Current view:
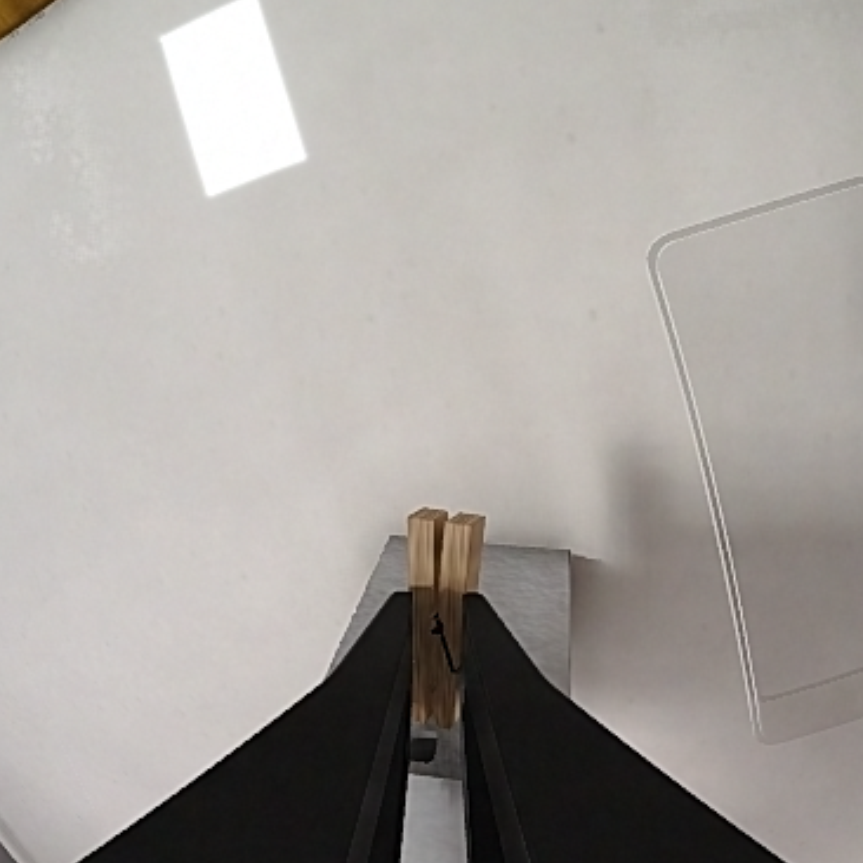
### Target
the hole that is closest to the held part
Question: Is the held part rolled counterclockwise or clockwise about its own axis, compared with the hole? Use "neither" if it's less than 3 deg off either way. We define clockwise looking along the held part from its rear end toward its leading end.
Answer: Clockwise
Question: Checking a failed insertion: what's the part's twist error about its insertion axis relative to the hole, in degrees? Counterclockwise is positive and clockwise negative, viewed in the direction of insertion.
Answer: -14°
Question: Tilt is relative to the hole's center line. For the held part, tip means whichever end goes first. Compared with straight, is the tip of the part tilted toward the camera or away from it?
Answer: The tip is tilted 12° toward the camera.
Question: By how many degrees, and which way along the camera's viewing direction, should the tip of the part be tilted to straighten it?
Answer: 12° away from the camera
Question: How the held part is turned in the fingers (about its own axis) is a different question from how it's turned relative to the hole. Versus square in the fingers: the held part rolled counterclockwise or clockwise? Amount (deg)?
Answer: 22 deg clockwise
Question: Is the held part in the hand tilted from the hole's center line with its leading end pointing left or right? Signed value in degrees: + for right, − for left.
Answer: -1
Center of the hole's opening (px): (408, 744)
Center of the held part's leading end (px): (438, 717)
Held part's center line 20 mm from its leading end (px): (442, 613)
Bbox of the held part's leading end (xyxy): [409, 704, 466, 731]
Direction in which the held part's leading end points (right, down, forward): [-0.04, 0.99, 0.11]
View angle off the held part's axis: 58 deg
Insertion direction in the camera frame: [-0.01, 0.95, 0.30]
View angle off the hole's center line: 45 deg
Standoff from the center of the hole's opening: 6.6 mm
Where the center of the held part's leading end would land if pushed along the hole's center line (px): (437, 743)
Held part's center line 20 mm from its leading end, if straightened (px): (440, 625)
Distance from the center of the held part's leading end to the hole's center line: 5.1 mm
